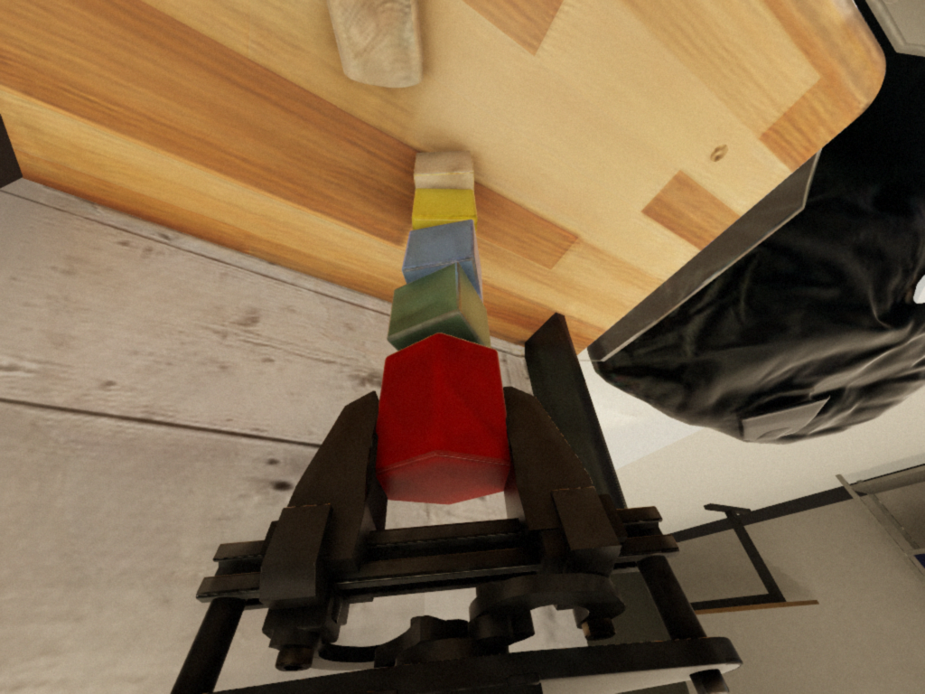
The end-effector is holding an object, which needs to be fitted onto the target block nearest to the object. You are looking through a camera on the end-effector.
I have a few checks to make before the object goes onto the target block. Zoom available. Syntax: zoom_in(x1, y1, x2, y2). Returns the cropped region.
zoom_in(320, 270, 590, 540)
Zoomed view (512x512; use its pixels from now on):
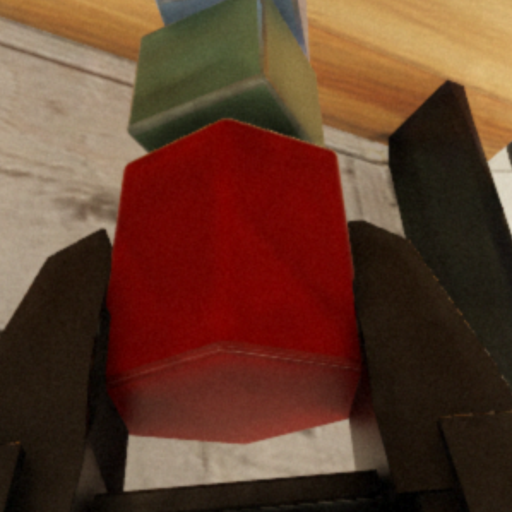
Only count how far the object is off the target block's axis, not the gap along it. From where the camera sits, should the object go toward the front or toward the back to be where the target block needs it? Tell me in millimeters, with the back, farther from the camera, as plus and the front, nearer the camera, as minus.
-2.8 mm
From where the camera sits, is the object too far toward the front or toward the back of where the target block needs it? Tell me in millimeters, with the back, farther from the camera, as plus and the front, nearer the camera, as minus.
+2.8 mm
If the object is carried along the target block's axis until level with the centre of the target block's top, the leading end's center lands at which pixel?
(234, 161)
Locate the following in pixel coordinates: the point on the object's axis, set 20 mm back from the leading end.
(239, 287)
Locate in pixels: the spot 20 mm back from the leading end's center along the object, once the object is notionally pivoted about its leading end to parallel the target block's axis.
(238, 286)
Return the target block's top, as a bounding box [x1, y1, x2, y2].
[123, 75, 330, 212]
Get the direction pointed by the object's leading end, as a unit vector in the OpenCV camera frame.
[-0.07, -0.76, 0.65]
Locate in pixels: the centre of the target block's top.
(231, 152)
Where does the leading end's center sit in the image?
(235, 191)
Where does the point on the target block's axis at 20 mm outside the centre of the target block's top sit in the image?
(234, 239)
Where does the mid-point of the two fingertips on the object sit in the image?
(232, 271)
